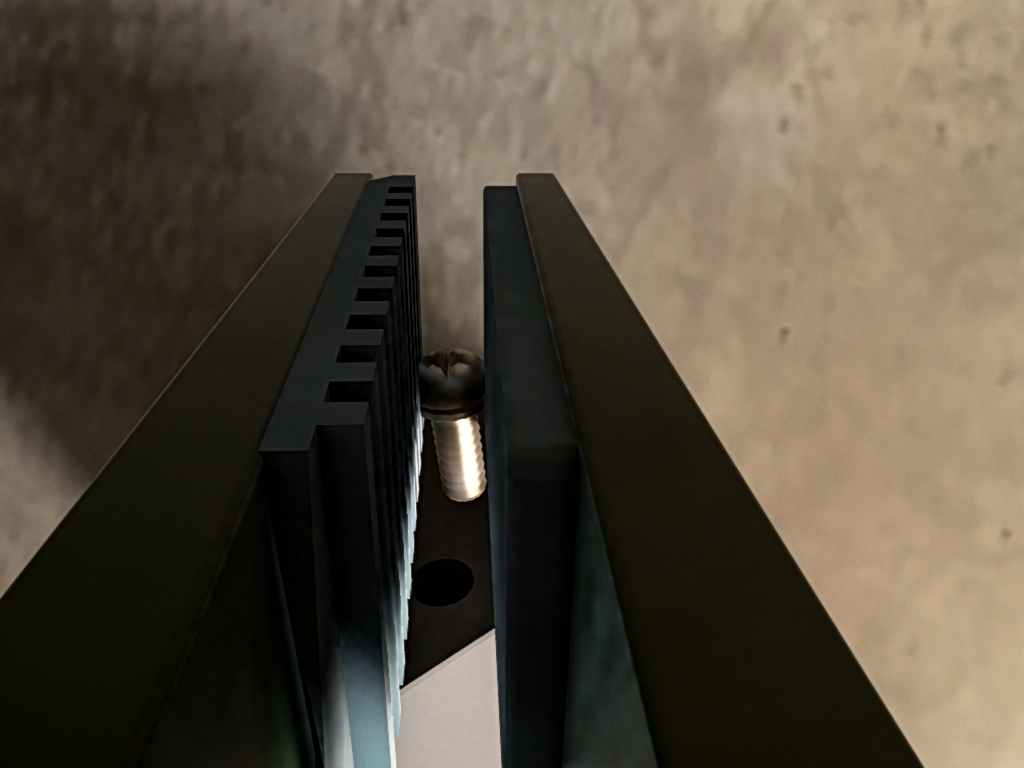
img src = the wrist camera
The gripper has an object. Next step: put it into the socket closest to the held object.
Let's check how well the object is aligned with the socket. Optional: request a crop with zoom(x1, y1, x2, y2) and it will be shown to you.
zoom(220, 190, 680, 650)
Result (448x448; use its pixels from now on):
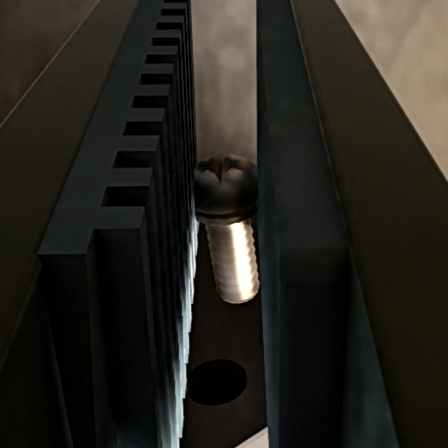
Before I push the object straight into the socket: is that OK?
Not yet. Tilt the object's rear end 4 degrees away from the camera, pivoting on its leading end. Move the object 4 mm left. Then push it straight in.
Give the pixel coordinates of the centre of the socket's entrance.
(216, 381)
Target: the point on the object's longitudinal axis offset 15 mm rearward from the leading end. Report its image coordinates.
(221, 177)
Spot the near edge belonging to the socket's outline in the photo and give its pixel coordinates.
(219, 405)
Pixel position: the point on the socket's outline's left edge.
(185, 387)
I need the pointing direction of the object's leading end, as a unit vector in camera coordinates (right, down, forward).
[0.08, 0.80, 0.60]
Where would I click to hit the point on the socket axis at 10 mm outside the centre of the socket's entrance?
(205, 316)
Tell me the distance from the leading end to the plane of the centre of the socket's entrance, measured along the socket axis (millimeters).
13 mm
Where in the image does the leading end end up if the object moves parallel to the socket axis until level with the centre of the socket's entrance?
(250, 374)
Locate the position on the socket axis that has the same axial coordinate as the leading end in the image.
(202, 296)
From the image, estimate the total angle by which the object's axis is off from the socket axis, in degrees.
4 degrees
